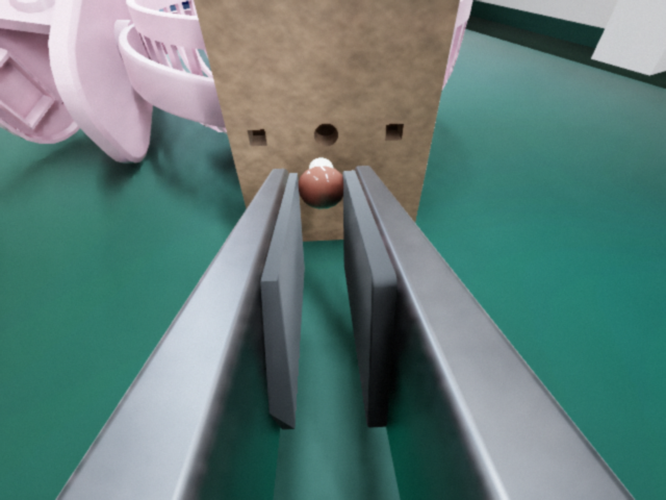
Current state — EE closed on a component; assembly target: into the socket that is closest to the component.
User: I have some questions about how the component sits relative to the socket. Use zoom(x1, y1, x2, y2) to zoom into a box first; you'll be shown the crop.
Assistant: zoom(250, 90, 380, 220)
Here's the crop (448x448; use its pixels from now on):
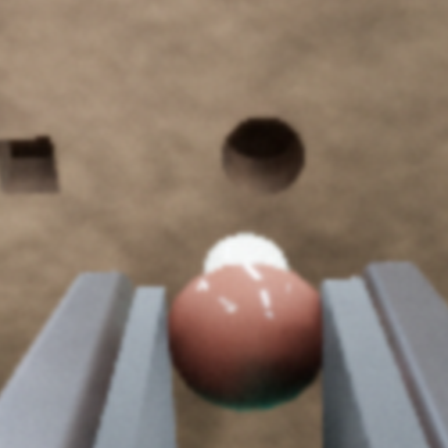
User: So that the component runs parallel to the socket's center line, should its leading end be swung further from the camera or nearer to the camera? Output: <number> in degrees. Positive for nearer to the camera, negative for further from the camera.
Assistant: 0.6
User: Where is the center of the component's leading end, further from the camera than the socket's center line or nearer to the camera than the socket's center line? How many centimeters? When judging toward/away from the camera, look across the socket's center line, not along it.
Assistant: 0.00 cm
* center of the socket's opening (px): x=263, y=157
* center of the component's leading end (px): x=245, y=272
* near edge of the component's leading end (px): x=243, y=234
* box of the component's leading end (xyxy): [204, 235, 287, 308]
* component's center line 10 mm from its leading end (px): x=249, y=343
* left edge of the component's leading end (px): x=203, y=275
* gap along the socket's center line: 1.96 cm
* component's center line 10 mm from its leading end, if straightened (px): x=249, y=345
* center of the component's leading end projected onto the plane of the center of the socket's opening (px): x=240, y=158
